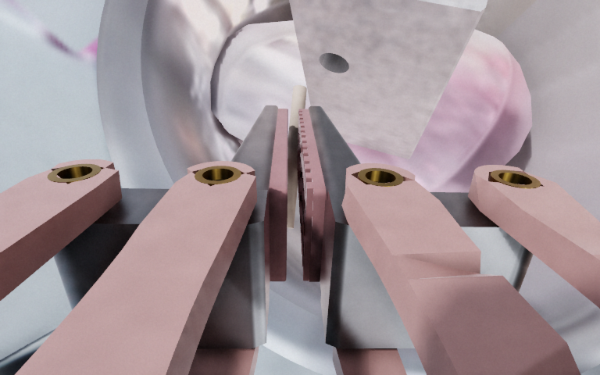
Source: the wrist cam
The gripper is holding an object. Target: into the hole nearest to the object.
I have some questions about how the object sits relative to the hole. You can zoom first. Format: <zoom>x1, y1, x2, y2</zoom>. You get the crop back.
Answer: <zoom>210, 30, 370, 190</zoom>
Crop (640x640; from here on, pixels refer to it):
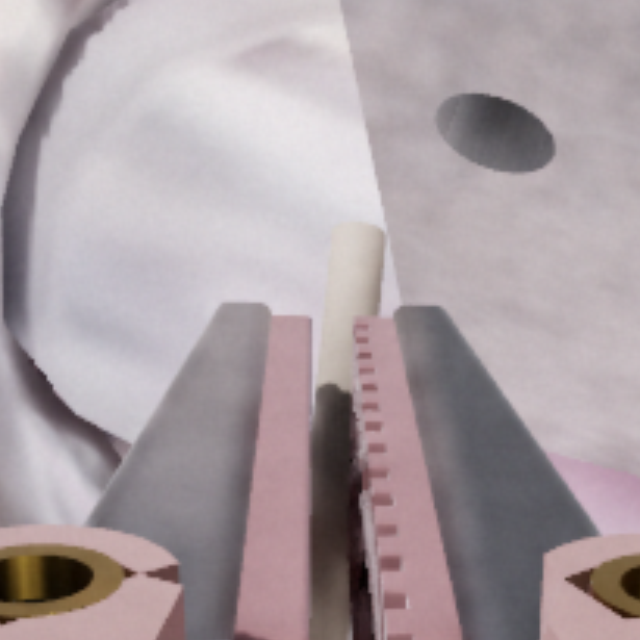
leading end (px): (359, 235)
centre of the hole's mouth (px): (494, 134)
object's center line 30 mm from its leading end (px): (325, 571)
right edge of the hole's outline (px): (552, 158)
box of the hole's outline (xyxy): [435, 93, 555, 173]
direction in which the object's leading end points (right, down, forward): [0.09, -0.98, 0.20]
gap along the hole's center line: 7.5 mm
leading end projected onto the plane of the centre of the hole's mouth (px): (387, 161)

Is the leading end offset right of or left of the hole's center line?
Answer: left

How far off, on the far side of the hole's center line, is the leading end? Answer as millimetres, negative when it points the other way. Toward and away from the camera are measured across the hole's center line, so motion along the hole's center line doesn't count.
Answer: +10.0

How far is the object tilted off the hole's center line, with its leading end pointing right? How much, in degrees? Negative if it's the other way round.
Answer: -14

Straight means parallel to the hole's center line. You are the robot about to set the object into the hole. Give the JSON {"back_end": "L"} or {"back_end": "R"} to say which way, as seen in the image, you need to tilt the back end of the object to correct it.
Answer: {"back_end": "L"}
